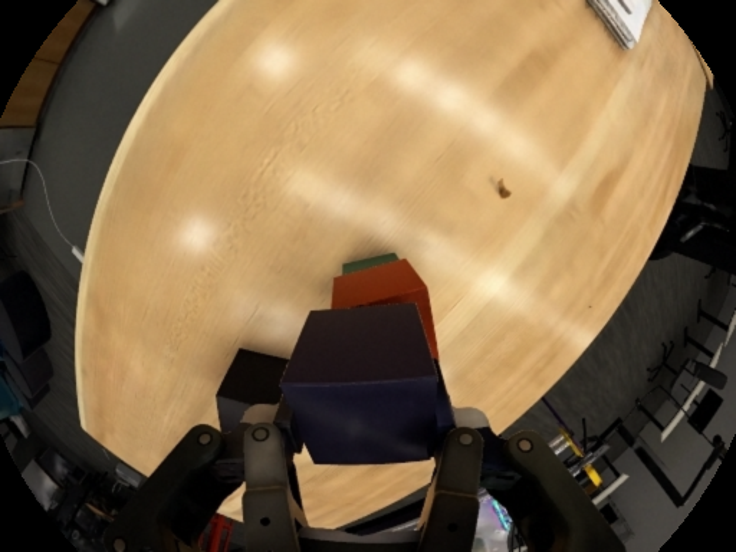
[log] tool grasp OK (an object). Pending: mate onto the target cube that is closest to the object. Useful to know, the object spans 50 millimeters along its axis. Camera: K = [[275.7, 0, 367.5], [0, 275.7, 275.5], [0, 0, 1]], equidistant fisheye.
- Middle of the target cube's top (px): (389, 340)
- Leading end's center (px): (367, 350)
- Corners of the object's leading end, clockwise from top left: (309, 309), (416, 301), (417, 382), (328, 387)
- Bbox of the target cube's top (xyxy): [329, 285, 440, 385]
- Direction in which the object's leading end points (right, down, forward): [0.02, -0.36, 0.93]
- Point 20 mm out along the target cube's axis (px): (396, 363)
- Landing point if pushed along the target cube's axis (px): (366, 340)
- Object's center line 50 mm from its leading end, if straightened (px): (379, 429)
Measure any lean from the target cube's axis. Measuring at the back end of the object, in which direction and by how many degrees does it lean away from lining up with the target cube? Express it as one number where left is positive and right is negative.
+6°
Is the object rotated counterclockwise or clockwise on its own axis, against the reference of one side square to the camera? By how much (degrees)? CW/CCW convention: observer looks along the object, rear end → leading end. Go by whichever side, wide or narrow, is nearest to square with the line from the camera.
Counterclockwise, 8°
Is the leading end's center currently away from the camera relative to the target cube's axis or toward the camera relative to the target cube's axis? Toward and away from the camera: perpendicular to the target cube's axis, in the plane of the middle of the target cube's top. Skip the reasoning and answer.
Toward
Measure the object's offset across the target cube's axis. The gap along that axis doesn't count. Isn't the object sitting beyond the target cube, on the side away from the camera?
No
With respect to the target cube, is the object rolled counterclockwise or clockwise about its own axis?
Clockwise
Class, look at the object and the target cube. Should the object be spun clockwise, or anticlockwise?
anticlockwise
